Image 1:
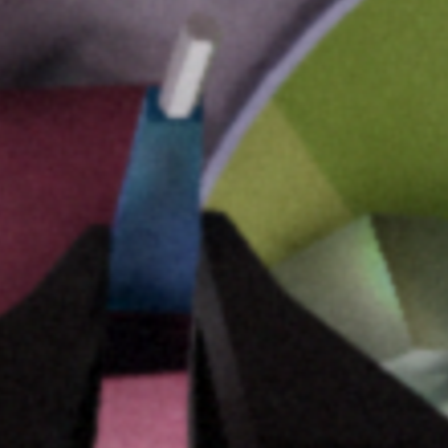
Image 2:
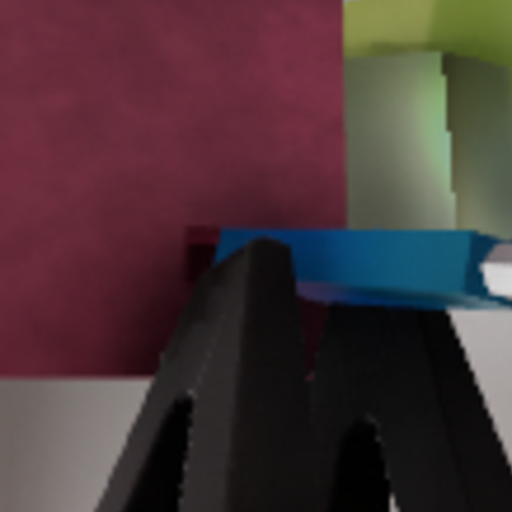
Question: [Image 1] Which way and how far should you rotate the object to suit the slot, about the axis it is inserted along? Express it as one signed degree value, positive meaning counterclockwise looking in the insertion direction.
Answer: +11°

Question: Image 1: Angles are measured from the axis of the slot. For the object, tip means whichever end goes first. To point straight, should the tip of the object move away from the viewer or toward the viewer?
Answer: toward

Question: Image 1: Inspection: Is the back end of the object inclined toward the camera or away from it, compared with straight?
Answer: The back end is inclined 5° toward the camera.

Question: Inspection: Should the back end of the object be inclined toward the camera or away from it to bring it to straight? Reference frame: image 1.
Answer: The back end should be inclined 5° away from the camera.

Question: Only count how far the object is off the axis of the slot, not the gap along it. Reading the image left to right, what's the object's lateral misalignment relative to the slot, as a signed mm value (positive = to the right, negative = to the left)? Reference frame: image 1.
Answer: +2.8 mm

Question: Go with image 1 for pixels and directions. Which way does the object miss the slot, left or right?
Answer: right
